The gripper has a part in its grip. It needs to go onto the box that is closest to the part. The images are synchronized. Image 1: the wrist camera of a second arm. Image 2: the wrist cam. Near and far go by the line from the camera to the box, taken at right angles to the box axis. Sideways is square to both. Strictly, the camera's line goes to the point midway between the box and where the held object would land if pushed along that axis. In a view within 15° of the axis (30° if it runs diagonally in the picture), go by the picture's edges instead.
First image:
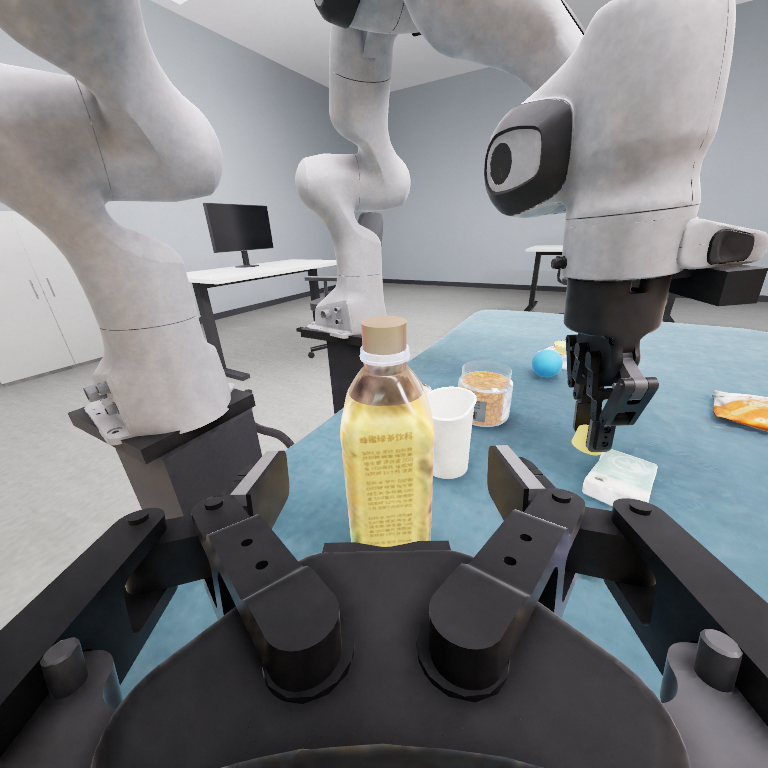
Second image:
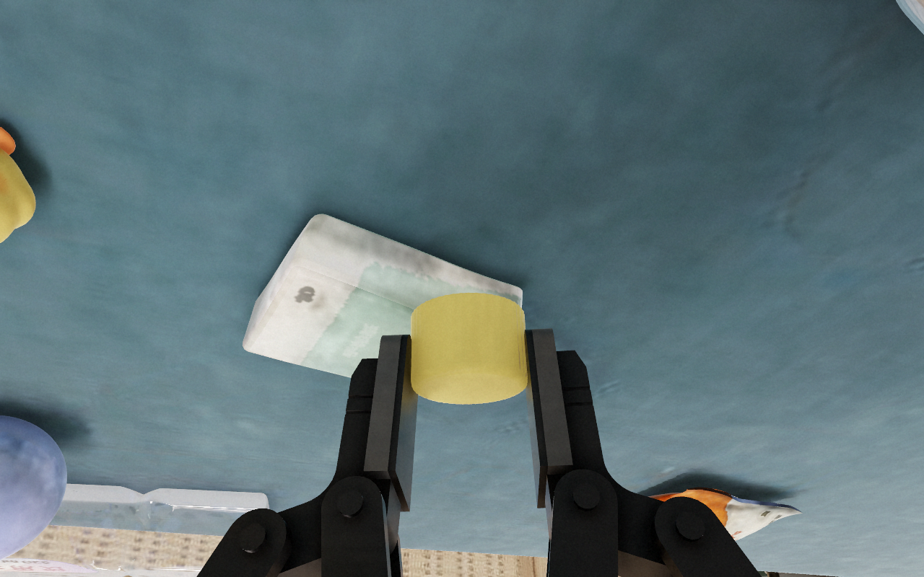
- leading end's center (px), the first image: (586, 446)
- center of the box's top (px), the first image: (623, 470)
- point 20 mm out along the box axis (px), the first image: (628, 454)
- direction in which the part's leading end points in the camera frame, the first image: [-0.14, 0.89, 0.43]
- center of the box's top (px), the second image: (379, 347)
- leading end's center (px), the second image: (467, 317)
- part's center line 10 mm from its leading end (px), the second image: (468, 352)
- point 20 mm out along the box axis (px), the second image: (374, 406)
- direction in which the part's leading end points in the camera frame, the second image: [-0.02, -0.89, 0.45]
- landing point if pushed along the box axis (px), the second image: (467, 293)
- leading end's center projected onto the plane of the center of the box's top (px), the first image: (584, 452)

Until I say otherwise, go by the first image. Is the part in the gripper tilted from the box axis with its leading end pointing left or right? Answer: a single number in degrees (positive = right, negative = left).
-8.6

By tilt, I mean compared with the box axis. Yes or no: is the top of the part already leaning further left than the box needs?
no

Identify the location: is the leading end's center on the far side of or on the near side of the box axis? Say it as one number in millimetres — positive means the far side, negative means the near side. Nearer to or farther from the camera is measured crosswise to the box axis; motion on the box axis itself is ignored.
11.9

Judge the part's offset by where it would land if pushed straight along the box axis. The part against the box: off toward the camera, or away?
away

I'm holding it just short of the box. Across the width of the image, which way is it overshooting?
To the left.

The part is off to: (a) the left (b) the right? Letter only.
a

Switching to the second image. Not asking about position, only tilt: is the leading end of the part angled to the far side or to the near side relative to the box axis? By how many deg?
9.9° to the near side

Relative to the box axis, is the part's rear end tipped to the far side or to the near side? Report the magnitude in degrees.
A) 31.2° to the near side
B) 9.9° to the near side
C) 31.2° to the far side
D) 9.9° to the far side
D

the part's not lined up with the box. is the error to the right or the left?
to the right

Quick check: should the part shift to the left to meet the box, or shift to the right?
It should shift to the left.
